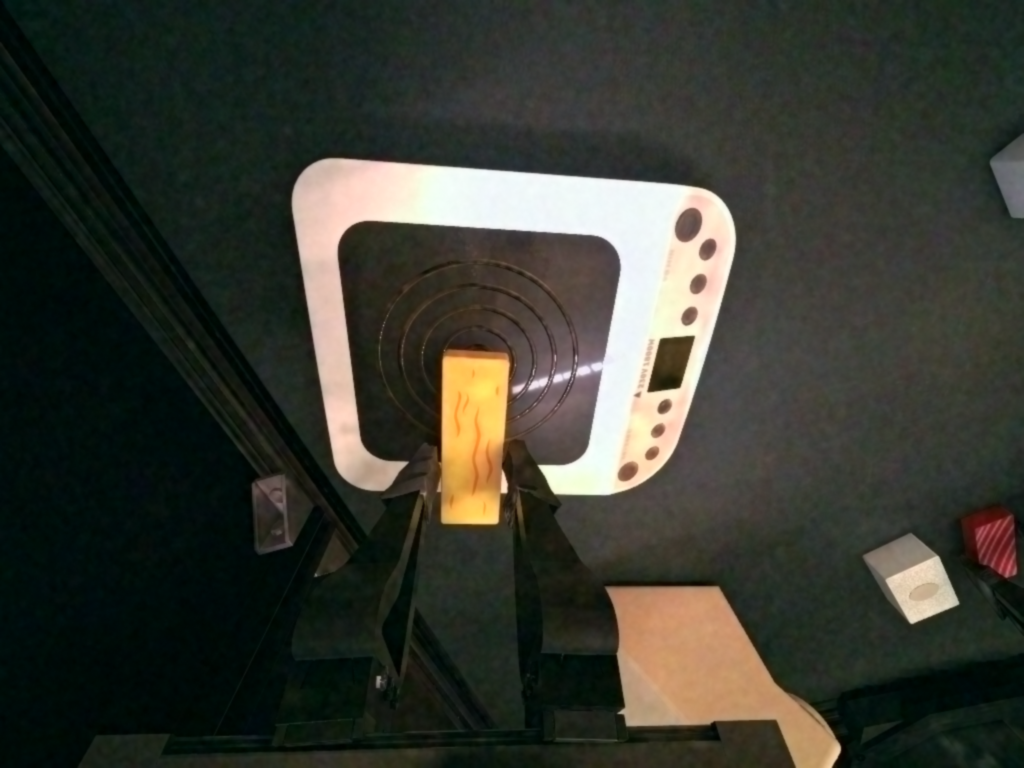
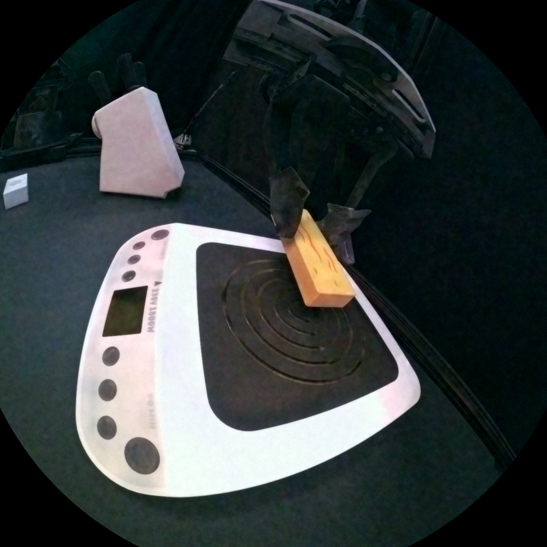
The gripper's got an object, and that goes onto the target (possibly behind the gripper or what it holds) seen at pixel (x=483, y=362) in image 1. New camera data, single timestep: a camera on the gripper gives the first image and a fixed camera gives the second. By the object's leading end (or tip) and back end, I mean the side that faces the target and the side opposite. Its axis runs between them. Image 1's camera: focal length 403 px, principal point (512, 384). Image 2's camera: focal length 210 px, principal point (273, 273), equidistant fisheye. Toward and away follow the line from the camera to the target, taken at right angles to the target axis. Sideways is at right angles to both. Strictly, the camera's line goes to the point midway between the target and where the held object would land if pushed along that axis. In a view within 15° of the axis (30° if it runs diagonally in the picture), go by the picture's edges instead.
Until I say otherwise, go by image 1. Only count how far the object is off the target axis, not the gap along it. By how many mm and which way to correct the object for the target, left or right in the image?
2.3 mm right
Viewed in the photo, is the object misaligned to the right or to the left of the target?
Left
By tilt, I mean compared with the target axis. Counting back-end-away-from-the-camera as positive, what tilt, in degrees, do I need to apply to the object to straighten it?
8 degrees
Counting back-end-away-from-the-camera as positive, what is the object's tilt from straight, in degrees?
-8 degrees
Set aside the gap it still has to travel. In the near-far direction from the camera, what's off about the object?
It's too far from the camera.
